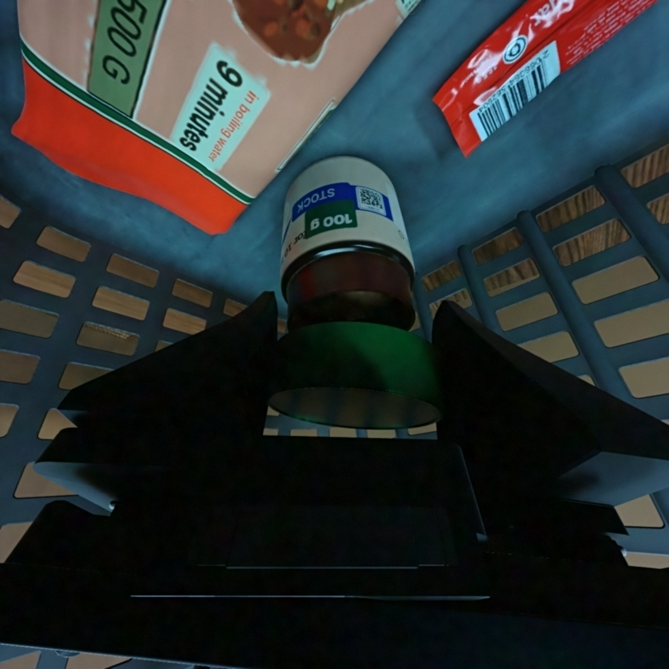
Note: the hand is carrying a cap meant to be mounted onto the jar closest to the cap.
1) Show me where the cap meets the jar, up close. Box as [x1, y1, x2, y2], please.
[190, 150, 500, 460]
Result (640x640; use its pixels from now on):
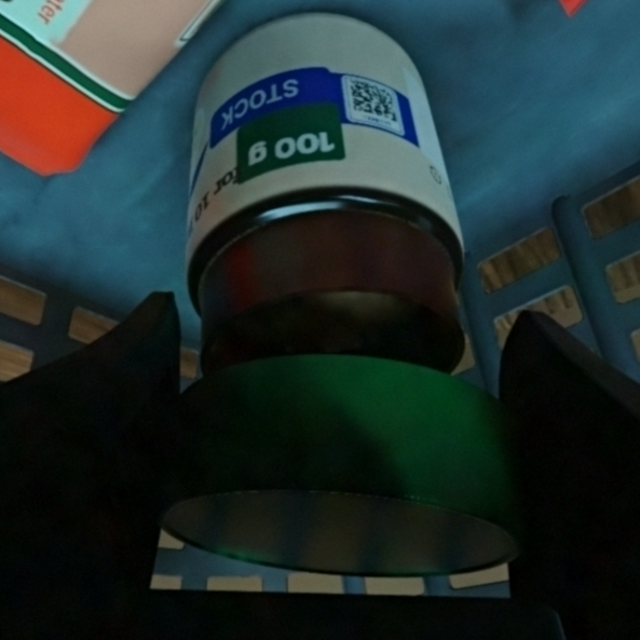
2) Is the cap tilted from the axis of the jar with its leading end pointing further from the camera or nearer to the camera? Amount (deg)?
further, 1°
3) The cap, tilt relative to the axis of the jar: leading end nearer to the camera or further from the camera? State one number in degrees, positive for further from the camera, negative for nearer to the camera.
1
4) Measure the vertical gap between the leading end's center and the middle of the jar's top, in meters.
0.021 m
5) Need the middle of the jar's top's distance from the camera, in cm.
13.2 cm
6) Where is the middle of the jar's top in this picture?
x=331, y=365
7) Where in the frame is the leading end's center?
x=340, y=438
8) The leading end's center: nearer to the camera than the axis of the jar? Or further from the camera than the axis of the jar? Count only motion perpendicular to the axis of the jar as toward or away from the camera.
nearer
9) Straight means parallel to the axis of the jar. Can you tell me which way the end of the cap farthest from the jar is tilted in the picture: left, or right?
Left
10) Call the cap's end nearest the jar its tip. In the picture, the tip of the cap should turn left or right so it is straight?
left
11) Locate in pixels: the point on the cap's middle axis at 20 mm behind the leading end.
x=334, y=540
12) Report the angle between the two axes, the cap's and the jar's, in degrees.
8°
